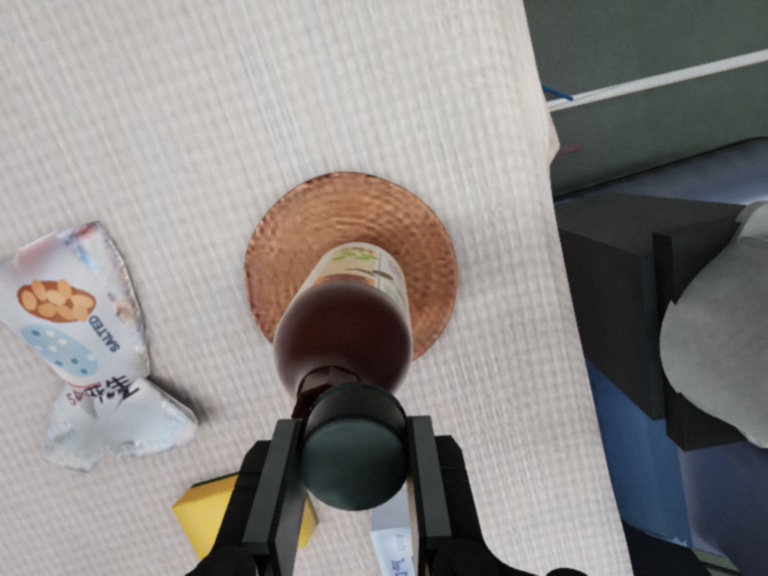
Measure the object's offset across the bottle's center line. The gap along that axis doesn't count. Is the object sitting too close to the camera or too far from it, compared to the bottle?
Too close

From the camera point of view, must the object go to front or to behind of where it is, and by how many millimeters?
To behind, 6.7 mm

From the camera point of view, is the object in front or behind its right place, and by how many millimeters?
In front, 6.7 mm

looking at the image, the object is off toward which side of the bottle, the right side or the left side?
the right side

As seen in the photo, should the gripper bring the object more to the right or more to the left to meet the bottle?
It should bring it more to the left.

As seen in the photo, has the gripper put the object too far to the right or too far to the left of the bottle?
It has put it too far to the right.
